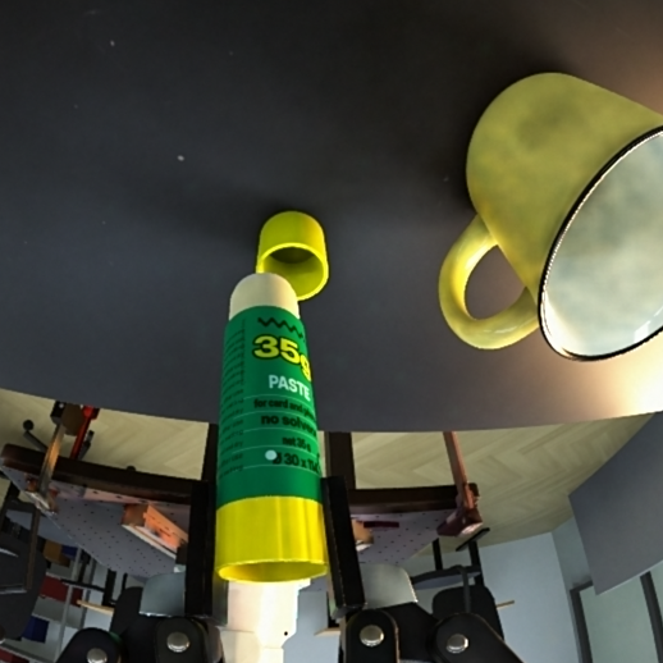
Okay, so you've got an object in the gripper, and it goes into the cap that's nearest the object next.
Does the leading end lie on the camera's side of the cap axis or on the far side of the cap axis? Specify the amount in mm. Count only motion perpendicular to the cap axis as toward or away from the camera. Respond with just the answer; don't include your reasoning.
far side, 5.5 mm
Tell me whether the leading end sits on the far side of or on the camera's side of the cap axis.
far side
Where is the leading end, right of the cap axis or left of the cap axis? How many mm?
left, 11.7 mm
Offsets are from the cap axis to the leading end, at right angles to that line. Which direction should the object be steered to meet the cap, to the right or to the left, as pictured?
It should be steered to the right.
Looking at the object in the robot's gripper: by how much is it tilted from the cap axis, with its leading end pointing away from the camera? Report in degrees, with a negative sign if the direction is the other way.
1
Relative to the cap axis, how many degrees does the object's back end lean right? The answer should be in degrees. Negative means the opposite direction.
4
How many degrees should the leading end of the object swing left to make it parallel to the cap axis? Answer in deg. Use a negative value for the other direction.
-4
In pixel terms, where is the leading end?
[263, 295]
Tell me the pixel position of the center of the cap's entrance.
[292, 273]
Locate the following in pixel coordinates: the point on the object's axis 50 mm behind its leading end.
[266, 391]
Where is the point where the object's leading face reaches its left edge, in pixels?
[233, 295]
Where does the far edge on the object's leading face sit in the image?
[263, 317]
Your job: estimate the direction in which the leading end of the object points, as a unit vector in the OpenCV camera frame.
[-0.04, -0.61, 0.79]
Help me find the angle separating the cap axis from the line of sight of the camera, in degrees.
37°
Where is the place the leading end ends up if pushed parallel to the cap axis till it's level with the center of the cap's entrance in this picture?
[264, 282]
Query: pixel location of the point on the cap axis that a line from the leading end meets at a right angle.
[292, 286]
